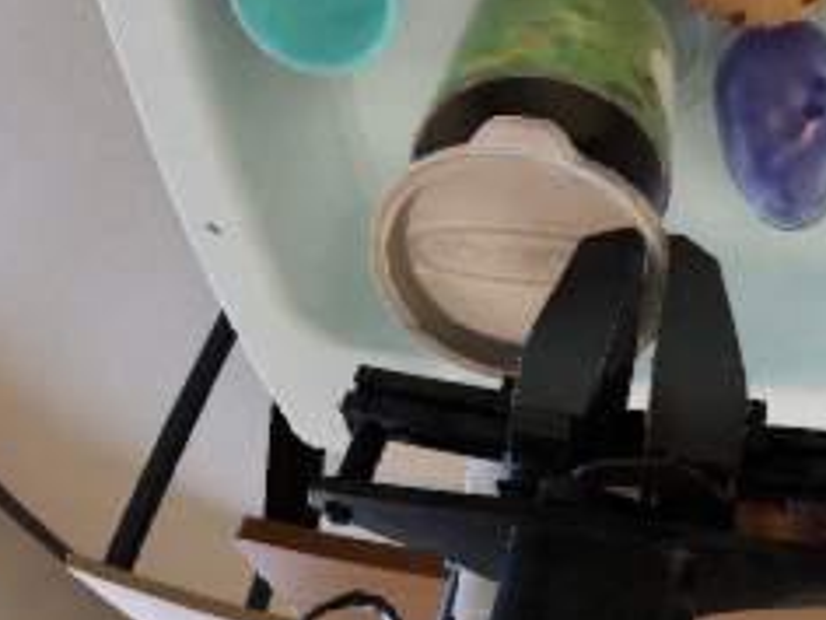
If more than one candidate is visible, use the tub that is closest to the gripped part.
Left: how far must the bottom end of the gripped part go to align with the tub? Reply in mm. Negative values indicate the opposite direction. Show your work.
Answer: Leading end at (525, 250), tub at (538, 181)
Gap along the axis ≈ 22.1 mm
Pushed straight in, it lands at (541, 183)
Its miss has a component of 3.0 px right
Scale that way ≈ 4.24 px/mm
Offset = 3.0 / 4.24 = 0.7 mm
Answer: 0.7
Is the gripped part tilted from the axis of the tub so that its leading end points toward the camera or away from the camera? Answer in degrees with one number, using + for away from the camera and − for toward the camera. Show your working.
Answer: Leading end at (525, 250)
10 mm back along its center line: (516, 278)
If it were straight, that would be at (518, 284)
The difference has a component of 4.8 px toward the camera
At about 3.17 px/mm, that's 4.8 / 3.17 = 1.5 mm
Its rear end leans asin(1.5 / 10) = 9° that way, so its leading end points away from the camera
Answer: 9
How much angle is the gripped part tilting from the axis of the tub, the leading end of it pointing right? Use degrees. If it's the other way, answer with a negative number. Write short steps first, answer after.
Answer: Leading end at (525, 250)
10 mm back along its center line: (516, 278)
If it were straight, that would be at (518, 284)
The difference has a component of 2.6 px left
At about 4.86 px/mm, that's 2.6 / 4.86 = 0.5 mm
Its rear end leans asin(0.5 / 10) = 3° that way, so its leading end points right
Answer: 3
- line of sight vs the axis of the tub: 42°
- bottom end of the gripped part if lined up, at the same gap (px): (522, 248)
